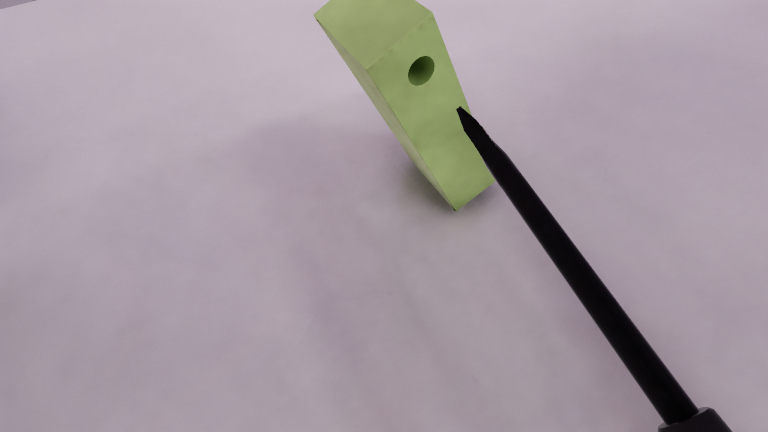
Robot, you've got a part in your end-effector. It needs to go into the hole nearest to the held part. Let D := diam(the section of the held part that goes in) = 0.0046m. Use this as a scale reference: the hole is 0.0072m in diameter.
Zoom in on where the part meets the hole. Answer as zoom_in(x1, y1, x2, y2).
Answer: zoom_in(350, 50, 540, 240)
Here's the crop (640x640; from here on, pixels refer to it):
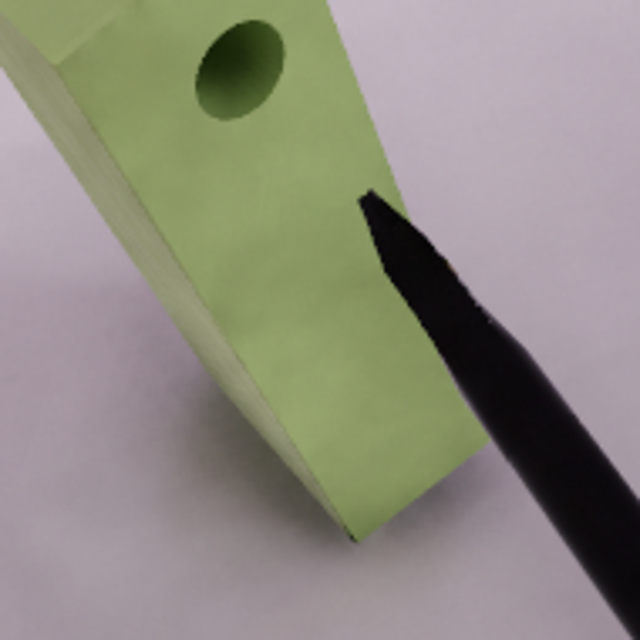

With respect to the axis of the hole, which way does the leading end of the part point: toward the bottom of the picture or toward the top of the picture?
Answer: Up

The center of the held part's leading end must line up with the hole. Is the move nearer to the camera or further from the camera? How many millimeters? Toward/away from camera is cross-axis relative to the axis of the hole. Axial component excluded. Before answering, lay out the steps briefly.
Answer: Leading end at (367, 198), hole at (240, 71)
Gap along the axis ≈ 12.6 mm
Pushed straight in, it lands at (266, 108)
Its miss has a component of 43.4 px further from the camera
Scale that way ≈ 10.47 px/mm
Offset = 43.4 / 10.47 = 4.1 mm
Answer: Nearer, 4.1 mm
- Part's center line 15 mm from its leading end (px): (482, 357)
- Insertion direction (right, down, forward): [-0.46, -0.67, 0.59]
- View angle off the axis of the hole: 43°
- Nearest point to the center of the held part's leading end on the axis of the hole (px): (343, 161)
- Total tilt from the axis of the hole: 9°
